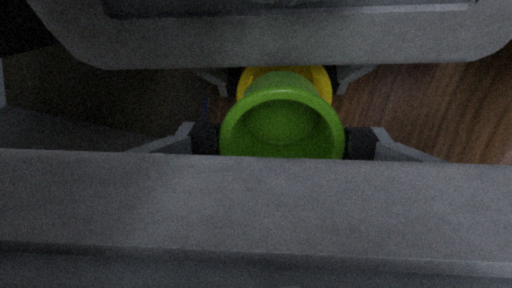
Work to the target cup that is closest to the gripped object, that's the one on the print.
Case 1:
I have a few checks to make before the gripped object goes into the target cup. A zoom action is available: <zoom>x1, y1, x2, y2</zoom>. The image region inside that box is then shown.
<zoom>210, 20, 370, 180</zoom>
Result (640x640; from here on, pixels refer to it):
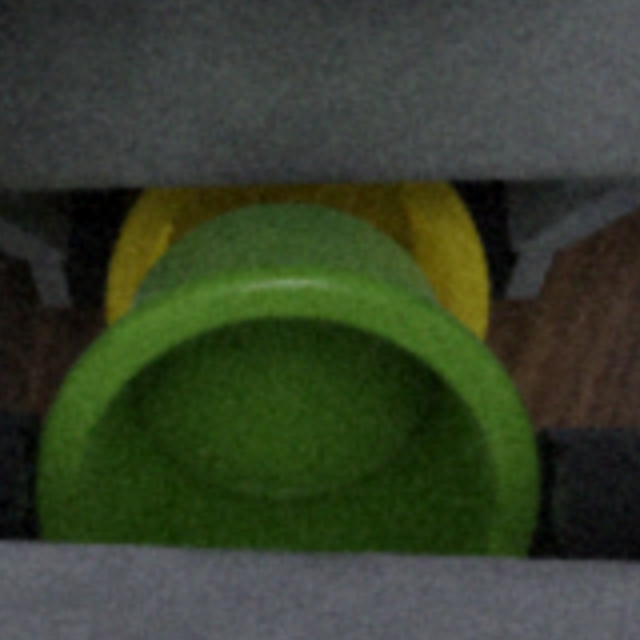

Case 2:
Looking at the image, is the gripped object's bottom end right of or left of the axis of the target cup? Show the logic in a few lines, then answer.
Leading end at [283, 357], target cup at [296, 314]
Gap along the axis ≈ 29.4 mm
Pushed straight in, it lands at [279, 292]
Its miss has a component of 15.2 px left
Scale that way ≈ 7.05 px/mm
Offset = 15.2 / 7.05 = 2.2 mm
=> Left

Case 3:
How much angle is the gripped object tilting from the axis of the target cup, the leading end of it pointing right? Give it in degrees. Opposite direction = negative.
1

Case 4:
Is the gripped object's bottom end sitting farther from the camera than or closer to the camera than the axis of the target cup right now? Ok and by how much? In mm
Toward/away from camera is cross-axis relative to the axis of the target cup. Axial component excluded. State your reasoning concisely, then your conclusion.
Leading end at [283, 357], target cup at [296, 314]
Gap along the axis ≈ 29.4 mm
Pushed straight in, it lands at [279, 292]
Its miss has a component of 24.0 px closer to the camera
Scale that way ≈ 6.8 px/mm
Offset = 24.0 / 6.8 = 3.5 mm
=> Closer, 3.5 mm

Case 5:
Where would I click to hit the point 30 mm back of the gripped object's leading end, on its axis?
[284, 476]

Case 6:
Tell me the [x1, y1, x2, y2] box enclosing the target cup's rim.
[141, 157, 453, 457]

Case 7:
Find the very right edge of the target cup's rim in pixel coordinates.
[454, 301]

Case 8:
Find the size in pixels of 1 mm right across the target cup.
7.0

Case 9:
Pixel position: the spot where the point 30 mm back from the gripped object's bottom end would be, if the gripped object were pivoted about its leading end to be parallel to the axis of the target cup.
[288, 448]
